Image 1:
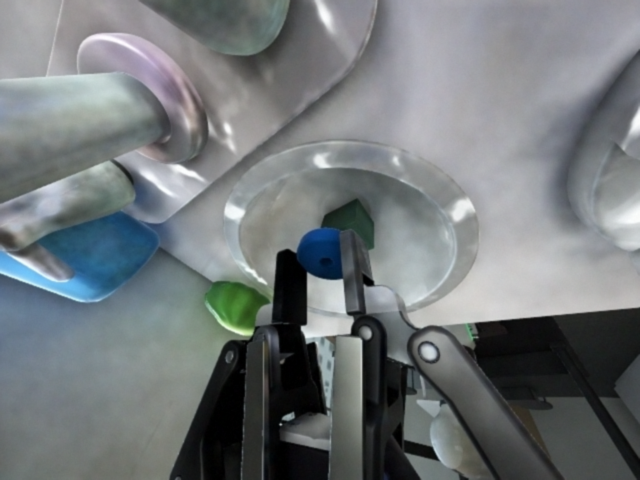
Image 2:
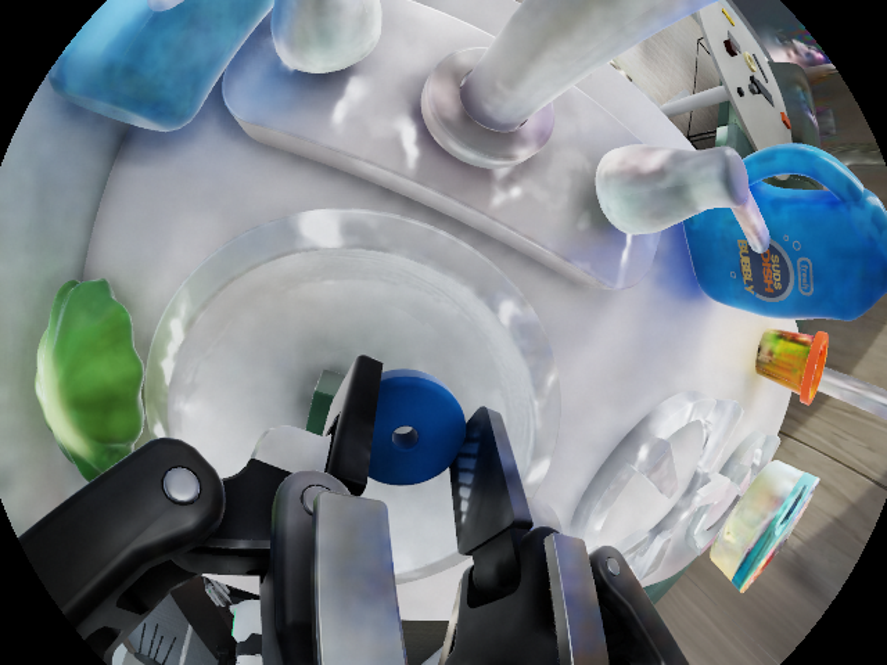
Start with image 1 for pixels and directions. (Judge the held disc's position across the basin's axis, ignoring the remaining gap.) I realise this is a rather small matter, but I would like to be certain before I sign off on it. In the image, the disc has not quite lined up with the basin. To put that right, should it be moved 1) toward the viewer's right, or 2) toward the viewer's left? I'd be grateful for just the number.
1

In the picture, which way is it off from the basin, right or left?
left

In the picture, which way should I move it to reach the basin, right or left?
right

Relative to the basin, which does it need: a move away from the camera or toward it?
away

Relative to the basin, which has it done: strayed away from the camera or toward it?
toward
